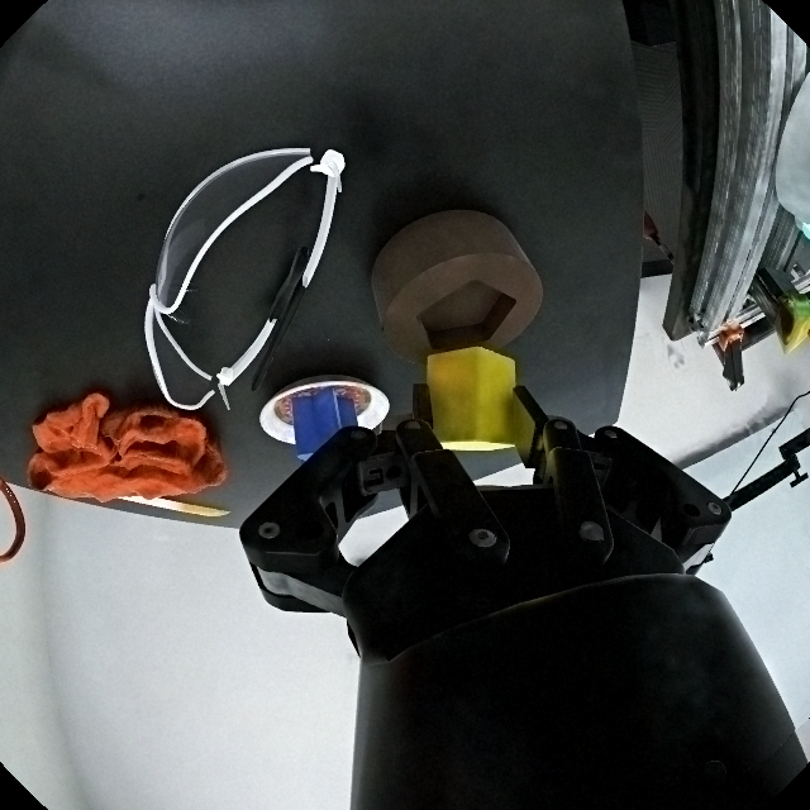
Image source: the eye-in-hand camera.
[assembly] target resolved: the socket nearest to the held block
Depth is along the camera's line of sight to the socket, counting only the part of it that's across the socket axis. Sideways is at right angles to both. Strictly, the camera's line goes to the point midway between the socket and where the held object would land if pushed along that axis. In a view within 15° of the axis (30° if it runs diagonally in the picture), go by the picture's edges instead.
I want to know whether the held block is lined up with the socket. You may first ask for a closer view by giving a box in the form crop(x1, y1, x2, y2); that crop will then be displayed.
crop(360, 240, 600, 480)
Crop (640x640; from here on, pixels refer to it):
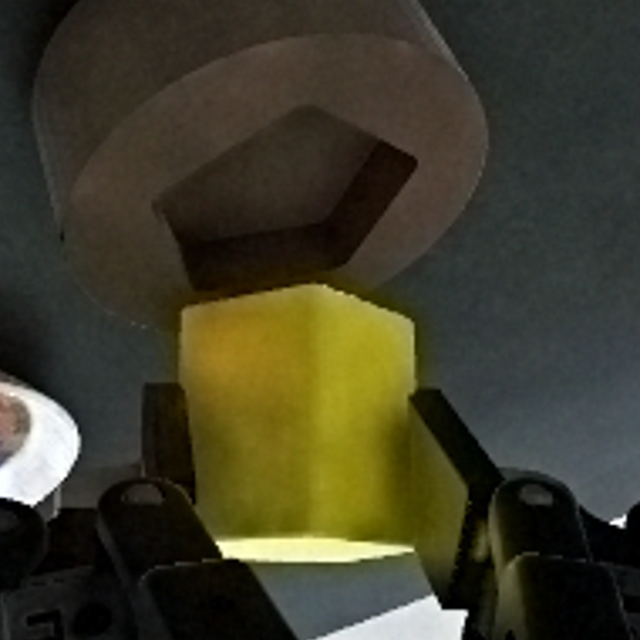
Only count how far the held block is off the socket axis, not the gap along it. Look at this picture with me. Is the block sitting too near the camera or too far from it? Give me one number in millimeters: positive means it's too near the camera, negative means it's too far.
-19.2 mm
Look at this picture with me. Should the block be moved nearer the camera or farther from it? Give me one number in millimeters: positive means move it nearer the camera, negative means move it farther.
+19.2 mm
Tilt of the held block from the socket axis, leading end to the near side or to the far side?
near side
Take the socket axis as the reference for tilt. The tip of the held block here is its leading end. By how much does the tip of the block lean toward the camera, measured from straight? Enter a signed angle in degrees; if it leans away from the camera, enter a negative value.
10°
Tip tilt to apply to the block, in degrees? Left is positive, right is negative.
+19°
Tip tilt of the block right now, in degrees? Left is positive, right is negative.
-19°
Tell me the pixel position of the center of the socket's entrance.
[284, 209]
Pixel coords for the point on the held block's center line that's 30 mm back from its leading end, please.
[293, 495]
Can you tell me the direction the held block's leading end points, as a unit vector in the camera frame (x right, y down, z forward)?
[0.04, -0.98, 0.21]
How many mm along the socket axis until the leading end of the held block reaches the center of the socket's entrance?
10.1 mm
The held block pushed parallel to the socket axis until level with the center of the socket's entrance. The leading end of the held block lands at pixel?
[276, 279]
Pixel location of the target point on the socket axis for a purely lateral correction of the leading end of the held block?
[304, 256]
